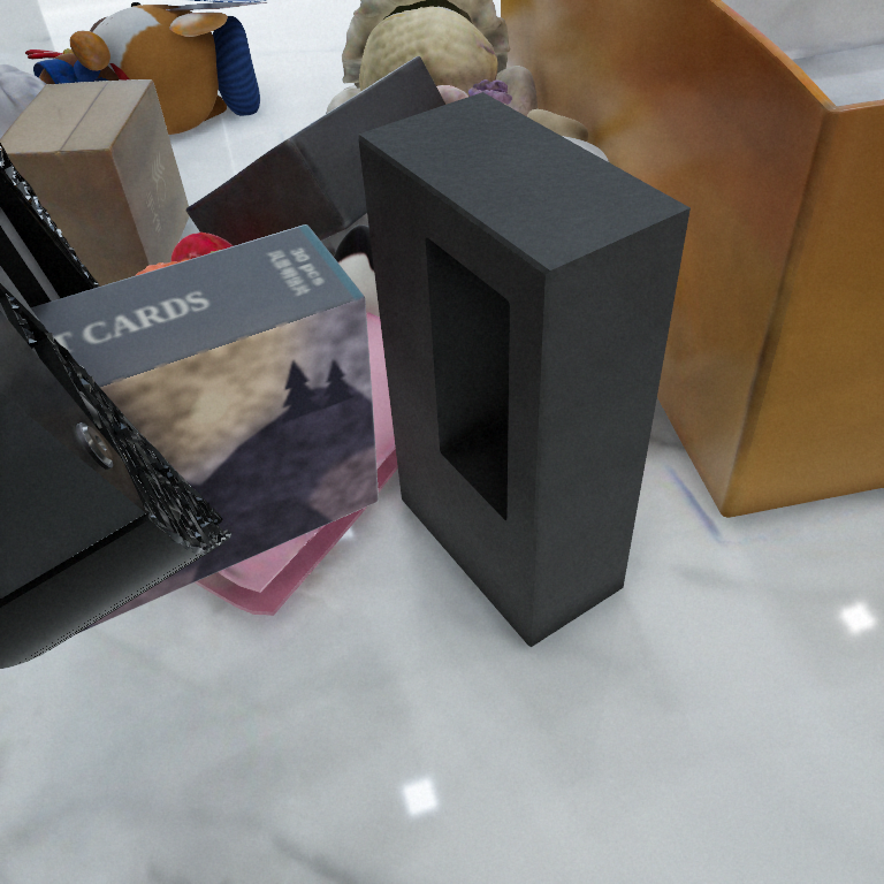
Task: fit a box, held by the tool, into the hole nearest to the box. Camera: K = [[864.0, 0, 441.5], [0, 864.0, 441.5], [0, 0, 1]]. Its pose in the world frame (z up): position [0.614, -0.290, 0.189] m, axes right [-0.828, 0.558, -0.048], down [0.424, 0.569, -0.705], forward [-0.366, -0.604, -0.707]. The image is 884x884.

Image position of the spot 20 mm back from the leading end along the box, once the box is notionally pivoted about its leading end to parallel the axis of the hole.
[254, 416]

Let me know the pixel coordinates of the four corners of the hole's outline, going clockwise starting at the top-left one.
[425, 235], [509, 301], [507, 522], [439, 452]

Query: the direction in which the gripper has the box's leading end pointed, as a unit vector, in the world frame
[-1.00, 0.07, -0.02]

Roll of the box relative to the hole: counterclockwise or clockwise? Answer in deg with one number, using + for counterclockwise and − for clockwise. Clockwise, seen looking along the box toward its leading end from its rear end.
-5.4

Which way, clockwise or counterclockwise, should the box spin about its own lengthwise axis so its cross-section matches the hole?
counterclockwise

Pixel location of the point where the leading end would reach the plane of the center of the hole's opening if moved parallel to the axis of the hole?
[445, 330]

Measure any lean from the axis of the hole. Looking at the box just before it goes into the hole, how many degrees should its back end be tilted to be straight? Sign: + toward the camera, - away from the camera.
+2.0°

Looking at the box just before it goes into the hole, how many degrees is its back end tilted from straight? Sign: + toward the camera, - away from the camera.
-2.0°

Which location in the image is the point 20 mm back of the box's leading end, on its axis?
[250, 411]

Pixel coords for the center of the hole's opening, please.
[469, 389]

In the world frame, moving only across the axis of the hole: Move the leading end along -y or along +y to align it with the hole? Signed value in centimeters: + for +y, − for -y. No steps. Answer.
+0.80

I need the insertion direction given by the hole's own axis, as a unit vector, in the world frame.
[-1.00, 0.00, 0.00]

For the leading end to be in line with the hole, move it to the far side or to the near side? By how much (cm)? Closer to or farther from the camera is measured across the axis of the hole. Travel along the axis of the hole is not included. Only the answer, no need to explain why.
0.18 cm to the far side

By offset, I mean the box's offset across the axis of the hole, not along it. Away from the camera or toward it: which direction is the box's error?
Toward the camera.

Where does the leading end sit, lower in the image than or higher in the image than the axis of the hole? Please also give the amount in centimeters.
1.31 cm higher

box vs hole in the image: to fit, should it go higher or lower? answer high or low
low

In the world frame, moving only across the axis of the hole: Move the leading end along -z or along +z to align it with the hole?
-z

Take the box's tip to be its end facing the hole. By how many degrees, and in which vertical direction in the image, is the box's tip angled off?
3.5° down

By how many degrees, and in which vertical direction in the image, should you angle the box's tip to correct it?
3.5° up

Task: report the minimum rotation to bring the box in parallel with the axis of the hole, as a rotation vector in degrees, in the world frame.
[0, 1, 4]

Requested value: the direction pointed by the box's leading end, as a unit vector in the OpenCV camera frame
[0.87, -0.37, 0.34]

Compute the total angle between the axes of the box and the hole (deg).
4.1
